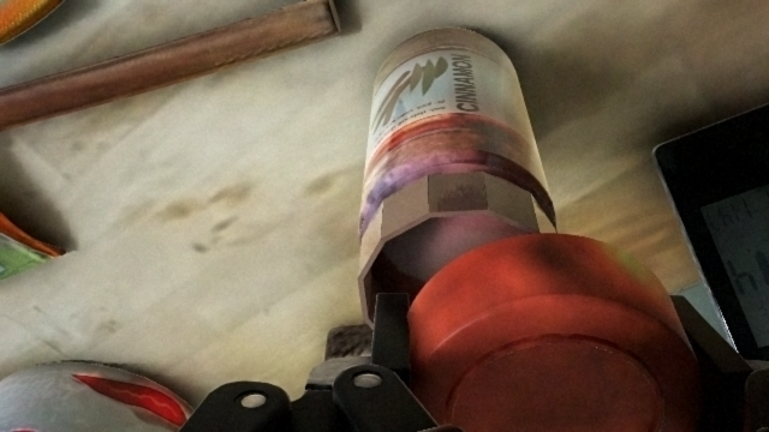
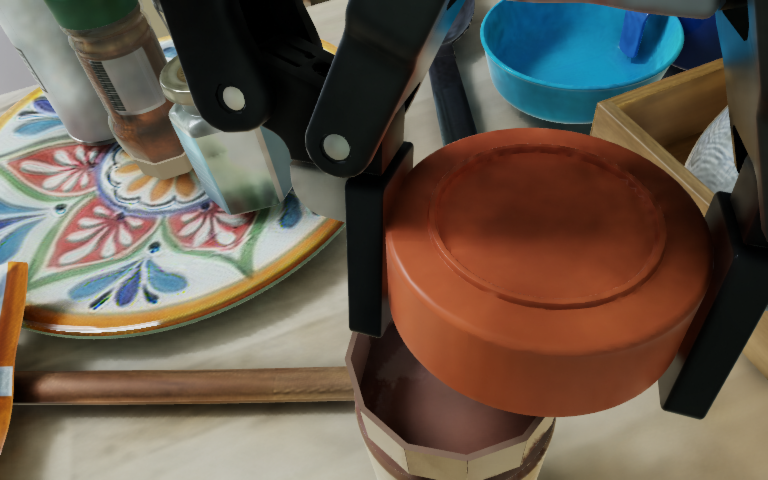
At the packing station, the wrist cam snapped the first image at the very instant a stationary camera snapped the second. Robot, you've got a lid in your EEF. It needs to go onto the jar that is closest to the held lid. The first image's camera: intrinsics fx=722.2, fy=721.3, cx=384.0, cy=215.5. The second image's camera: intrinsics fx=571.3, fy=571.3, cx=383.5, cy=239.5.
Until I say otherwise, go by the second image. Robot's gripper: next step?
Swing the lid's rear end 4° toward the viewer, pivoting on its leading end. Shift the lid 15.2 mm to the left and 4.2 mm toward the viewer. Then slide it straight on.
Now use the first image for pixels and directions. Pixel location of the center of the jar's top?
(461, 295)
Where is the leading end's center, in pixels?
(536, 346)
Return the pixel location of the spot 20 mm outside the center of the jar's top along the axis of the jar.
(465, 353)
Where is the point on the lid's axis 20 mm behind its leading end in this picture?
(552, 415)
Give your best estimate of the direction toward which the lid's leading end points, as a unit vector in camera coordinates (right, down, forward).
[0.03, -0.50, 0.86]
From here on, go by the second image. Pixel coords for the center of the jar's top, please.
(453, 350)
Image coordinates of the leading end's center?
(529, 285)
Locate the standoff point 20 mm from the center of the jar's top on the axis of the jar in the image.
(452, 304)
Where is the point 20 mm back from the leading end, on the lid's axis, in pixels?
(542, 216)
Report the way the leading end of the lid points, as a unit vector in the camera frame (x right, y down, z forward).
[0.07, 0.68, 0.73]
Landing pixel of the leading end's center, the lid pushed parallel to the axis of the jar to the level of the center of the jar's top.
(519, 341)
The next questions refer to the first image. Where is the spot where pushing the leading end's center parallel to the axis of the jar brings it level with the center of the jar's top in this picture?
(523, 277)
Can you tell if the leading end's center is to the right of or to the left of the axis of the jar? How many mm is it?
right, 15.4 mm
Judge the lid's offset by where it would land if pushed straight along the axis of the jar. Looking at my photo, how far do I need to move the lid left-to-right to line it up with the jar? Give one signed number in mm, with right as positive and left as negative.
-15.4 mm
